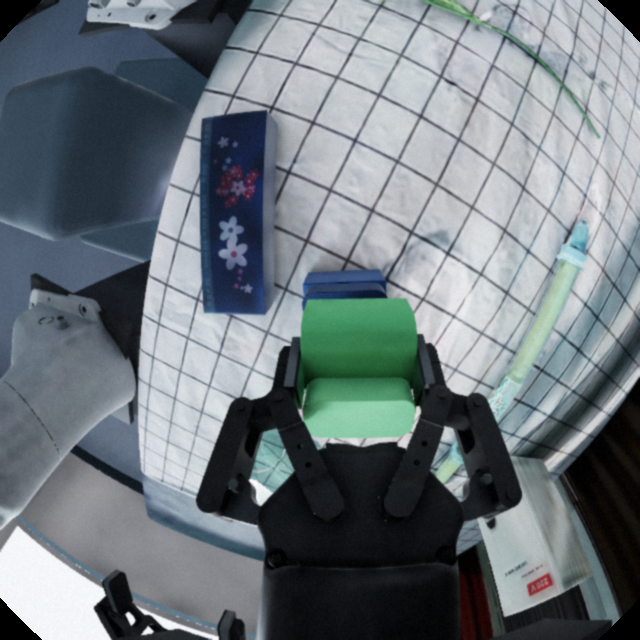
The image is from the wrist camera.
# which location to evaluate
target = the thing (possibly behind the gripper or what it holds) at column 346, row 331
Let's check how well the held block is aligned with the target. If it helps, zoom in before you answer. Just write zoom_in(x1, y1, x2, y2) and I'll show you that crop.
zoom_in(260, 260, 430, 430)
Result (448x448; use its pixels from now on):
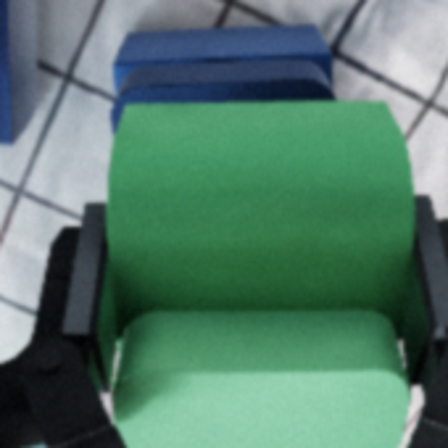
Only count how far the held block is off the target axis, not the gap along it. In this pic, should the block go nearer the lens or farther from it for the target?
Nearer
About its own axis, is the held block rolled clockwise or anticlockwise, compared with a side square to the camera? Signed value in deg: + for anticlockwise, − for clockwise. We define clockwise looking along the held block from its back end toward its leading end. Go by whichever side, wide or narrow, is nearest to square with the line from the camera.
-3
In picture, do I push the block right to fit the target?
No
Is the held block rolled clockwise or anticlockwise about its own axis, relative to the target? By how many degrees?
clockwise, 1 degree
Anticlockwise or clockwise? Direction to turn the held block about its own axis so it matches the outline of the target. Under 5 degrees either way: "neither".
neither
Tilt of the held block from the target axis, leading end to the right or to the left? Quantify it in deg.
right, 1 degree
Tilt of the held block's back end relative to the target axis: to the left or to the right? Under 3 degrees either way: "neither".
neither
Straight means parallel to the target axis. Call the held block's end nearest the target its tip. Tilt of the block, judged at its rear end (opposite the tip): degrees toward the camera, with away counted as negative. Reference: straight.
-2°
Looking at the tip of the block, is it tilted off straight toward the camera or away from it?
Toward
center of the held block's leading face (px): [256, 218]
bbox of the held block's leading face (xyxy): [124, 100, 387, 318]
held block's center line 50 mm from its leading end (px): [262, 341]
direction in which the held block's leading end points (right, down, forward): [0.08, -0.42, 0.91]
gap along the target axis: 16.1 mm
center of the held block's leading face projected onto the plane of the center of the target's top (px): [253, 190]
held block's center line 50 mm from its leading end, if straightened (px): [267, 335]
